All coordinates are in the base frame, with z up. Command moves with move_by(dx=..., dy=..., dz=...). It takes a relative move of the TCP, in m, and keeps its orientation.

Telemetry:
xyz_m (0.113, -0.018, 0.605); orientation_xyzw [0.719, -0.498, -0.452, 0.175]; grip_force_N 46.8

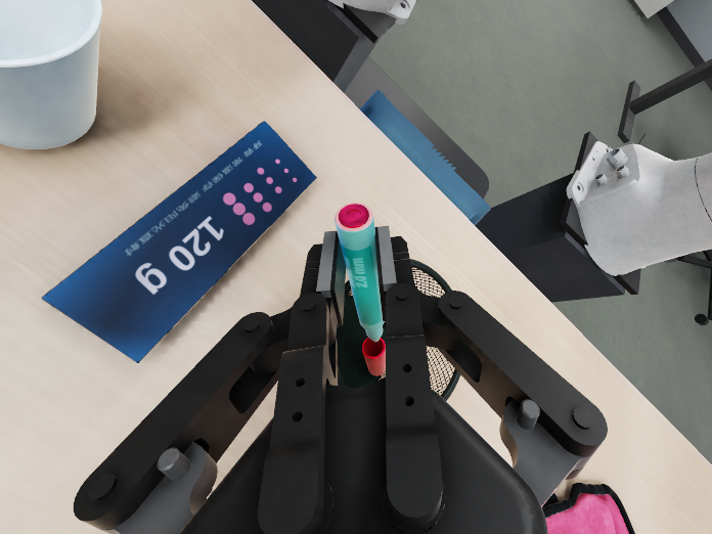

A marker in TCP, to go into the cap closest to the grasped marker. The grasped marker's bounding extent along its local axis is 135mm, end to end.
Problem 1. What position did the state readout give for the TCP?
(0.113, -0.018, 0.605)
